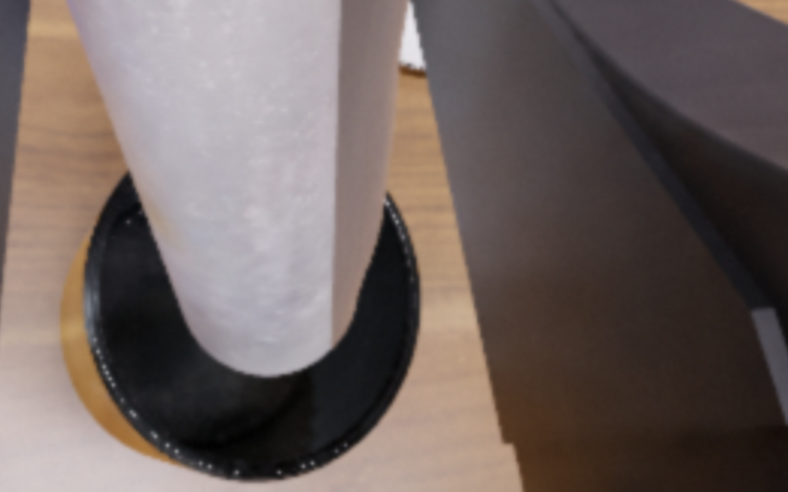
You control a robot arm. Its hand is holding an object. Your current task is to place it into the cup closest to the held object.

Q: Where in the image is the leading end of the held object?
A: (268, 281)
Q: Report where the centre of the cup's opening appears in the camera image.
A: (258, 284)
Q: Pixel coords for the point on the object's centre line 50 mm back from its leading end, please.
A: (260, 212)
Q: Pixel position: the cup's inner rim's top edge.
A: (258, 124)
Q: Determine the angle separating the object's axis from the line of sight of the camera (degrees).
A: 17°
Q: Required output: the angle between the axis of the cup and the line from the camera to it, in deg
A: 14°
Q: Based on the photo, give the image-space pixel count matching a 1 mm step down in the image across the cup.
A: 4.0
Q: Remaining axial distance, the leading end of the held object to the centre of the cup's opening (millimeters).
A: Hard to tell from nearly end-on: about 0 to 23 mm. A look from the side would settle it.
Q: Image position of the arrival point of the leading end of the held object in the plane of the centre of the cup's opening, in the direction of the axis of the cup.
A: (259, 285)
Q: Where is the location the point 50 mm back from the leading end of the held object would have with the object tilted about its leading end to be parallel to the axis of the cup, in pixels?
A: (321, 257)
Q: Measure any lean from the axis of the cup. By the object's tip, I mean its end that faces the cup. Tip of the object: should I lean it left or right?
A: Left.
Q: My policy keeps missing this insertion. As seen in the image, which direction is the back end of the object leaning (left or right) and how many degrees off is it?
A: Left, 15 degrees
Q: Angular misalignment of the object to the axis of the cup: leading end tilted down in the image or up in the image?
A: Down
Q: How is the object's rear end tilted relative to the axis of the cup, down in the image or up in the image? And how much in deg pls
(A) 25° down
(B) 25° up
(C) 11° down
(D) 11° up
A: D
